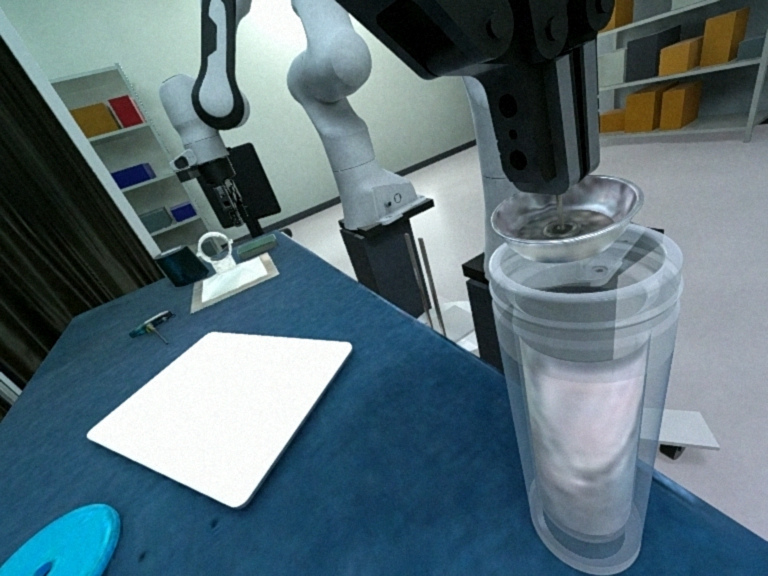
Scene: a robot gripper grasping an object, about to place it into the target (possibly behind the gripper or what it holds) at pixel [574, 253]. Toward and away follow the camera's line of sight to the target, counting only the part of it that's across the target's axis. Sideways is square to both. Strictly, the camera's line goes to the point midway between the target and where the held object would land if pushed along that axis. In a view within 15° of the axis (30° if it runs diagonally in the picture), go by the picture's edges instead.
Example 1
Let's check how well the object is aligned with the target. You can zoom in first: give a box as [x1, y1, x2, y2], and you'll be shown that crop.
[378, 30, 768, 420]
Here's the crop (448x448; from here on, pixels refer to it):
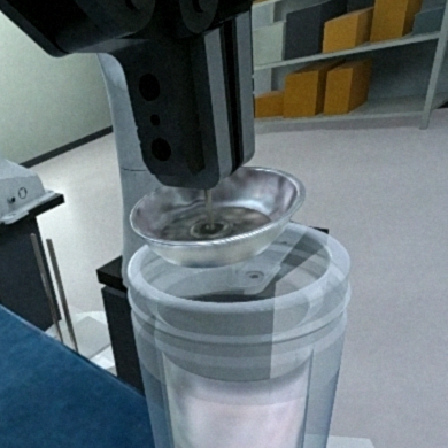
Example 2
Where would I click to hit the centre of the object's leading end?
[212, 242]
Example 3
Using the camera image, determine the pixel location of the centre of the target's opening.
[225, 256]
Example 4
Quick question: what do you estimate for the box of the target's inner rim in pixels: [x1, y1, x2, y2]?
[140, 222, 330, 301]
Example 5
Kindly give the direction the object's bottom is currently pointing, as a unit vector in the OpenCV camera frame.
[0.36, 0.77, 0.53]
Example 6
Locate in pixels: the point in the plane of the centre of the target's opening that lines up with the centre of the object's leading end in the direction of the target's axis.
[212, 255]
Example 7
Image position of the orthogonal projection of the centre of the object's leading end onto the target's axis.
[225, 243]
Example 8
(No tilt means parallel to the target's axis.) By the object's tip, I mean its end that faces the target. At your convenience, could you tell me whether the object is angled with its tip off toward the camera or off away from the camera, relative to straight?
Away
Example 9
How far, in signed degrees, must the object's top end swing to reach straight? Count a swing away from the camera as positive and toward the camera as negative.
+7°
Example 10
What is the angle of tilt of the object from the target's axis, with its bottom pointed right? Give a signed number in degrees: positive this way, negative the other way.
3
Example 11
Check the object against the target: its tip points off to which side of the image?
Right
